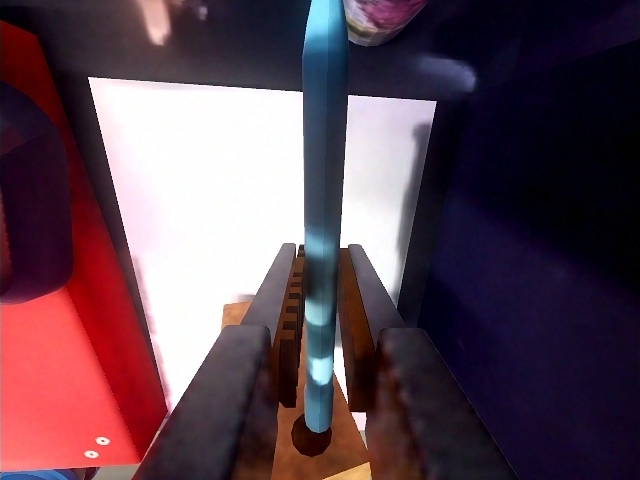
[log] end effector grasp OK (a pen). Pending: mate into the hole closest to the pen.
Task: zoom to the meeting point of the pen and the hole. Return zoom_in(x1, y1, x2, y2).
zoom_in(260, 320, 410, 470)
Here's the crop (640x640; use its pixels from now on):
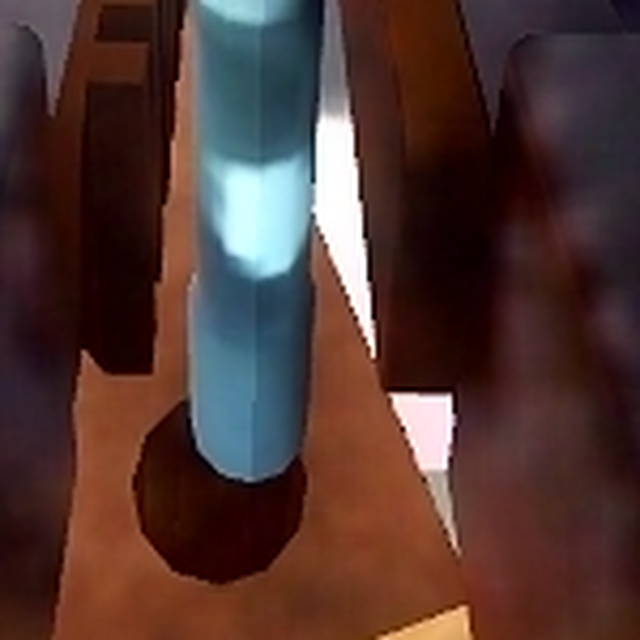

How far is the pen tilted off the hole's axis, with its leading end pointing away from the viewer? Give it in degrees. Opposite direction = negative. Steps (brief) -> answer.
If it were straight, the pen would be seen about 33° from end-on
It's seen about 30° from end-on
Its back end leans 33 - 30 = 3° toward the viewer, so its leading end points away from the viewer
So: 3

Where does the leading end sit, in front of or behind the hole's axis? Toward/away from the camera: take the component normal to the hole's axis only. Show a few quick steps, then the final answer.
Leading end at [249, 424], hole at [220, 479]
Gap along the axis ≈ 4.3 mm
Pushed straight in, it lands at [248, 454]
Its miss has a component of 26.7 px away from the viewer
Scale that way ≈ 11.4 px/mm
Offset = 26.7 / 11.4 = 2.3 mm
So: Behind

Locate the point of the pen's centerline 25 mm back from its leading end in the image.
[253, 243]

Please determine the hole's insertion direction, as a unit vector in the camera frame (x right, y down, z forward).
[-0.03, 0.94, 0.35]

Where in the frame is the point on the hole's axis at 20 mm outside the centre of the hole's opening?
[225, 330]
